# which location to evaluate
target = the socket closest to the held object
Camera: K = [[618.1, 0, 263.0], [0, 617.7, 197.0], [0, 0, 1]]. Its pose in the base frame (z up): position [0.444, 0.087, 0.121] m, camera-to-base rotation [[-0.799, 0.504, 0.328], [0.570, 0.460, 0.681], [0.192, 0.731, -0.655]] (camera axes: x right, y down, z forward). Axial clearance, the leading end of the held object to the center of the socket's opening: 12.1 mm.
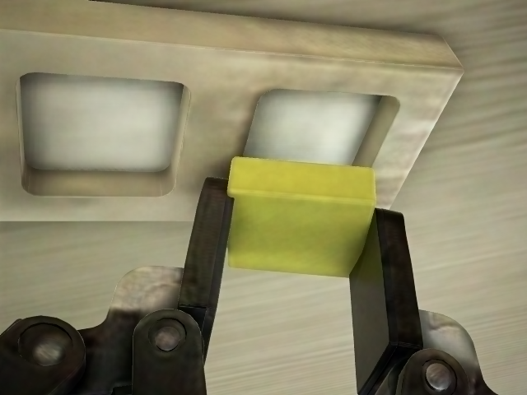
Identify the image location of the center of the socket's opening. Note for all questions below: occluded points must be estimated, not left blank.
(314, 150)
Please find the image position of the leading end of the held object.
(297, 202)
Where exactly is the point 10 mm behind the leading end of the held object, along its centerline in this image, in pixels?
(296, 235)
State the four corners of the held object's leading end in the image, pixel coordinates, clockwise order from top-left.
(232, 153), (375, 165), (354, 244), (232, 233)
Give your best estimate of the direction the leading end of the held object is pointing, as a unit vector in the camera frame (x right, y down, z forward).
[0.08, -0.76, 0.65]
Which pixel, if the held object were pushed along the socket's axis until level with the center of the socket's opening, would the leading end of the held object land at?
(286, 167)
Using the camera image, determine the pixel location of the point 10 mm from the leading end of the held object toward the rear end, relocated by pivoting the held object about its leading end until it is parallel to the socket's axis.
(307, 234)
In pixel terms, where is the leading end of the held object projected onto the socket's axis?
(326, 185)
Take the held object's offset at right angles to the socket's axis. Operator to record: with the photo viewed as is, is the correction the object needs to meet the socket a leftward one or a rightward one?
Rightward
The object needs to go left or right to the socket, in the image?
Right
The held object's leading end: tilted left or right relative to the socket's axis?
Right
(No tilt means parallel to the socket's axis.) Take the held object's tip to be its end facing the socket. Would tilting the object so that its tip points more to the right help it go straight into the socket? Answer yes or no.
no
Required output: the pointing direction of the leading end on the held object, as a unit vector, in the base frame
[-0.23, 0.13, -0.96]
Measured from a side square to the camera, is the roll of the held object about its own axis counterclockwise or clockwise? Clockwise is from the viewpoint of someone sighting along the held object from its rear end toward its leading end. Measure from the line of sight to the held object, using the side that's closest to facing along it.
Clockwise
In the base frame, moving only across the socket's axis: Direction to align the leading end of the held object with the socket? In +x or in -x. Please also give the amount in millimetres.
8.2 mm -x
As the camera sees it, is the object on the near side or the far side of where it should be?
the far side
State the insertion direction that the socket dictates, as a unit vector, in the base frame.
[0.00, 0.00, -1.00]
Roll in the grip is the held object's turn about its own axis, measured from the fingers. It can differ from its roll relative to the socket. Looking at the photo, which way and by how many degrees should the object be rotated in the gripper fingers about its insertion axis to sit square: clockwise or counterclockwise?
clockwise, 8°
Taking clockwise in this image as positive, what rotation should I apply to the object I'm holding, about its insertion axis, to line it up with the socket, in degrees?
+11°
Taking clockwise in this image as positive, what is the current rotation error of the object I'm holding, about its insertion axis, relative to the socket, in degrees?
-11°
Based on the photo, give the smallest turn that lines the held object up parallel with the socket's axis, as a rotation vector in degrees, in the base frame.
[-8, -13, 0]
